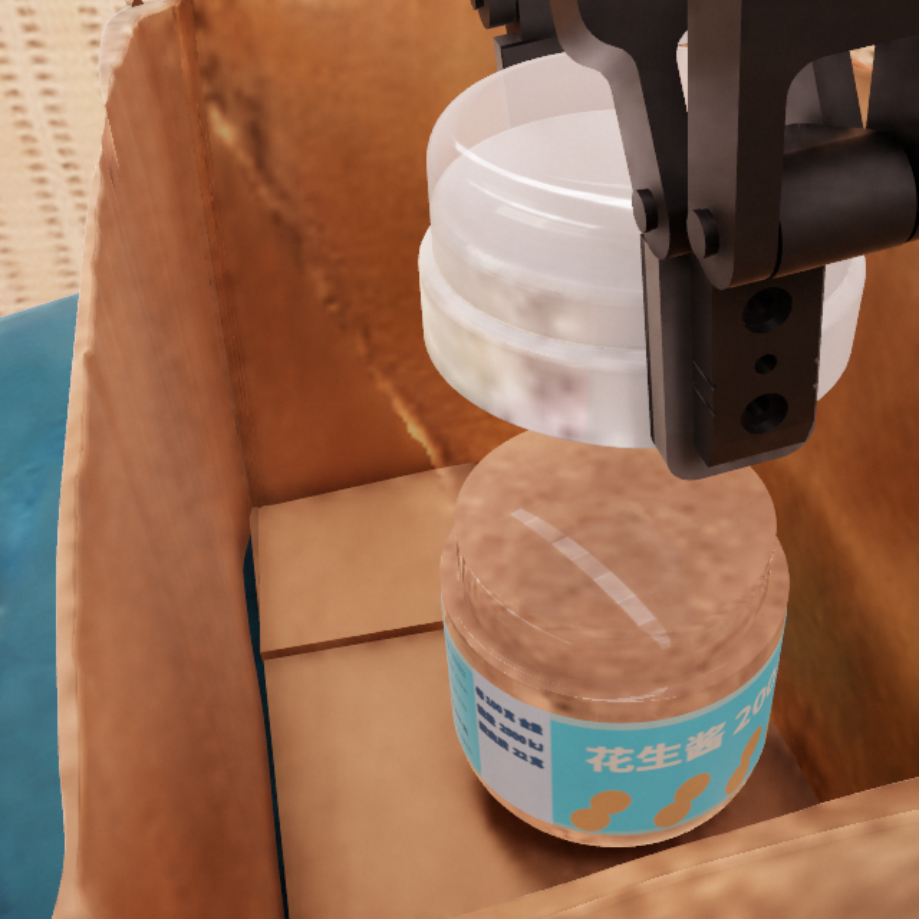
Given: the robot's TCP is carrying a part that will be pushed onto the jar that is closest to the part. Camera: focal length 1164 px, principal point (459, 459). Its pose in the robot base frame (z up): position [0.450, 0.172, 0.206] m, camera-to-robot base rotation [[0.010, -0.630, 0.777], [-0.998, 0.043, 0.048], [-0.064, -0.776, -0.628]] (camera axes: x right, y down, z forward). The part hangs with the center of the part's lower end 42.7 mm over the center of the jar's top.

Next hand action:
Shift the part 2.6 mm left. Then slide it straight on.
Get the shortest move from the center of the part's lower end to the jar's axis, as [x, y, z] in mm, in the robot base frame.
[0.0, 2.6, 0.0]
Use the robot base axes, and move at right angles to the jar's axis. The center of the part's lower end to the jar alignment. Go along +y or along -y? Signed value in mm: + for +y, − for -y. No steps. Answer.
2.6
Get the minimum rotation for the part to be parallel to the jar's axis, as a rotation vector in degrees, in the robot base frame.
[-1, -1, 0]
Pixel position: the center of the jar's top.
(612, 510)
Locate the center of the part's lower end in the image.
(633, 321)
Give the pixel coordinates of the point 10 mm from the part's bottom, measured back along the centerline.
(636, 268)
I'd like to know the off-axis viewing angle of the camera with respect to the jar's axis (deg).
48 degrees
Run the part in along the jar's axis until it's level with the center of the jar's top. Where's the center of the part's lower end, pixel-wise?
(626, 510)
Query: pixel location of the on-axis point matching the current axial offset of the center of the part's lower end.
(617, 321)
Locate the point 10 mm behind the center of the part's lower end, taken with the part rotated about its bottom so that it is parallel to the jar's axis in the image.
(635, 269)
